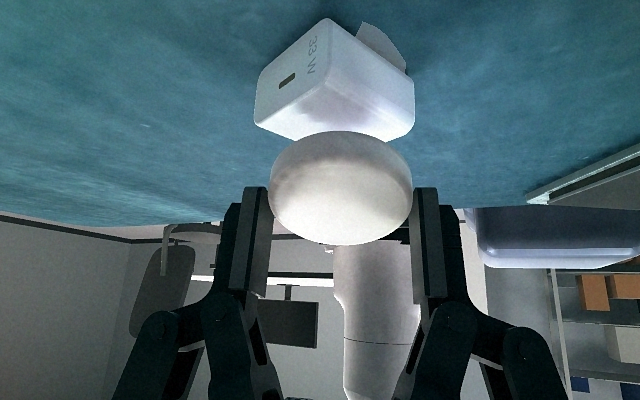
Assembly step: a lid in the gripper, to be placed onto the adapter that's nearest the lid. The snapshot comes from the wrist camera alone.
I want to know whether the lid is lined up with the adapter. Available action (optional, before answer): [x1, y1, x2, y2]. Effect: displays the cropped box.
[140, 0, 490, 350]
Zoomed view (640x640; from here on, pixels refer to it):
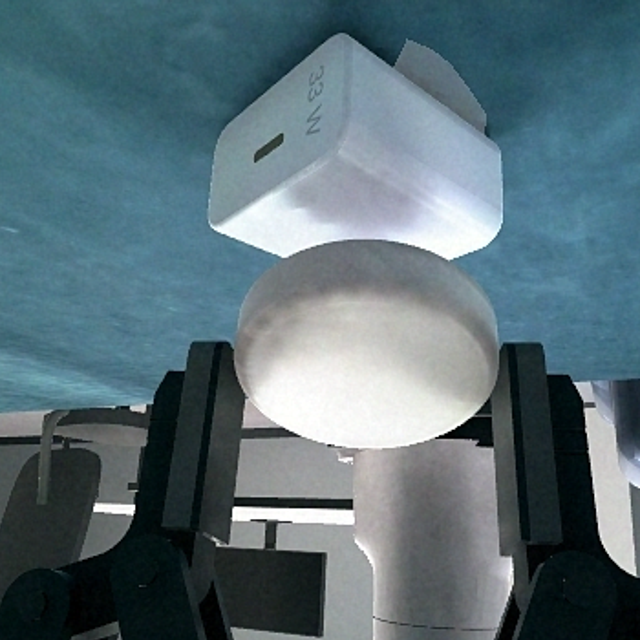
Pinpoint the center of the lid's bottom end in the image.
[365, 338]
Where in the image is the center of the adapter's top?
[352, 238]
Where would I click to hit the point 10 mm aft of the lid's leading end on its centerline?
[364, 374]
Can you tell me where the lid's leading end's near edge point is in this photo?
[371, 237]
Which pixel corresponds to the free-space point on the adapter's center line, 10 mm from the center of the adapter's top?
[350, 277]
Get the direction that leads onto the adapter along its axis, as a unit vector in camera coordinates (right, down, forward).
[0.05, -0.96, 0.27]
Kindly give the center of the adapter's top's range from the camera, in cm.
15.2 cm
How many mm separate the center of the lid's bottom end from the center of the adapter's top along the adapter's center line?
26 mm
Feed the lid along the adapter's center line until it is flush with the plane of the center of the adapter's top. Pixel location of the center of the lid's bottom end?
[369, 228]
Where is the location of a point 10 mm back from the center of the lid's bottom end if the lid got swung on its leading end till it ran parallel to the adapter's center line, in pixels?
[364, 382]
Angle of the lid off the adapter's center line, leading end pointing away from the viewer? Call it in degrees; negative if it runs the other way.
24
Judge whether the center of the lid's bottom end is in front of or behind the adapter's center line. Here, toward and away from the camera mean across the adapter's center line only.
in front
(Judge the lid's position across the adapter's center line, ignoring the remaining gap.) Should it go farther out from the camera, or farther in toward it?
Farther out from the camera, 5 mm.
